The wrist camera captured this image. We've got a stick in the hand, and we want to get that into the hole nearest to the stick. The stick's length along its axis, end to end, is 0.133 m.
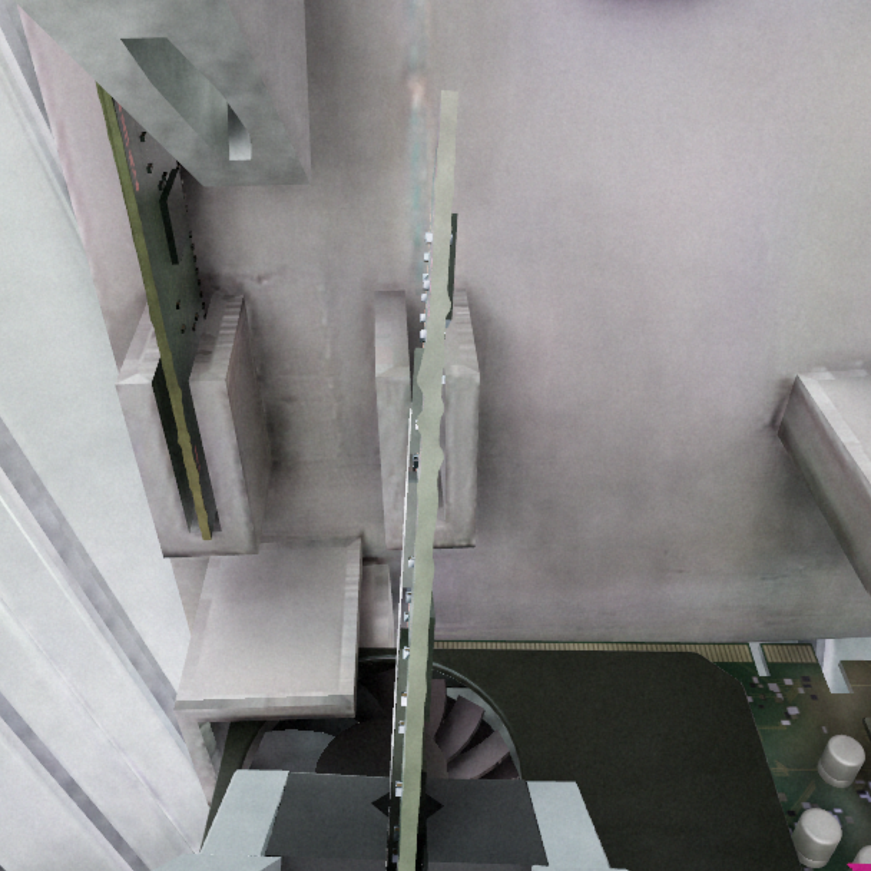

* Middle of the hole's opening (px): [206, 112]
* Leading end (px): [442, 144]
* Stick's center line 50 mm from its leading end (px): [413, 679]
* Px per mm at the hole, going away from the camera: 4.0
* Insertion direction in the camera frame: [-0.03, -1.00, -0.05]
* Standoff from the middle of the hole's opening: 0.9 mm
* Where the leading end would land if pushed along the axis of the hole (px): [442, 134]
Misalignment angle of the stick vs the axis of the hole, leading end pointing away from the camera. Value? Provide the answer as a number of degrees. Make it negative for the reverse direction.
0
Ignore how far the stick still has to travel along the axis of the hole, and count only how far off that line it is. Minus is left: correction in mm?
-20.3 mm
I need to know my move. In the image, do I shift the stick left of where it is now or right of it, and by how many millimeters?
Left of it, 20.3 mm
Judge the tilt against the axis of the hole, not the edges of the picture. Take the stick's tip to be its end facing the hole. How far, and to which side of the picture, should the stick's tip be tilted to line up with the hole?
5° to the left
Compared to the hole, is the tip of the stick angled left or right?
Right.
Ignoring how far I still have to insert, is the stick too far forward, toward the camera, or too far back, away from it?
It's too far back.
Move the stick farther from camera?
No
